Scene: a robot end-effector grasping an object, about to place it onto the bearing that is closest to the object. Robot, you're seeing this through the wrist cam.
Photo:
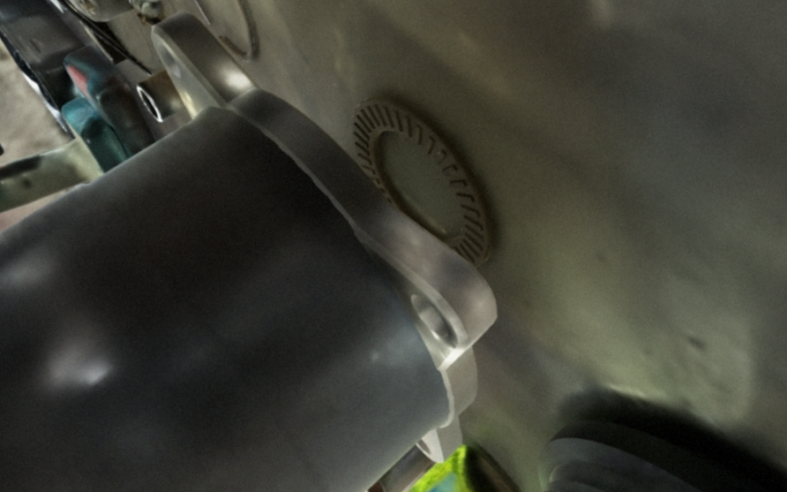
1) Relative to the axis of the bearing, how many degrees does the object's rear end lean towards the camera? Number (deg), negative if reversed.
0

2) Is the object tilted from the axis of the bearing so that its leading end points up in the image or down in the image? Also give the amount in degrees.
up, 1°

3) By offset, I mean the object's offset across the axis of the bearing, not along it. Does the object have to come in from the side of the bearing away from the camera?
Yes

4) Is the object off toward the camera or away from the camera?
away from the camera
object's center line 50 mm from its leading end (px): (201, 348)
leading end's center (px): (335, 247)
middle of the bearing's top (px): (412, 189)
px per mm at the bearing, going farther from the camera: 1.3
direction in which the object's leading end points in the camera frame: [0.75, -0.56, 0.35]
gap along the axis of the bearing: 32.2 mm
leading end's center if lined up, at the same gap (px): (336, 244)
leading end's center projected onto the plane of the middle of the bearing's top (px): (410, 192)
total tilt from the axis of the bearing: 1°
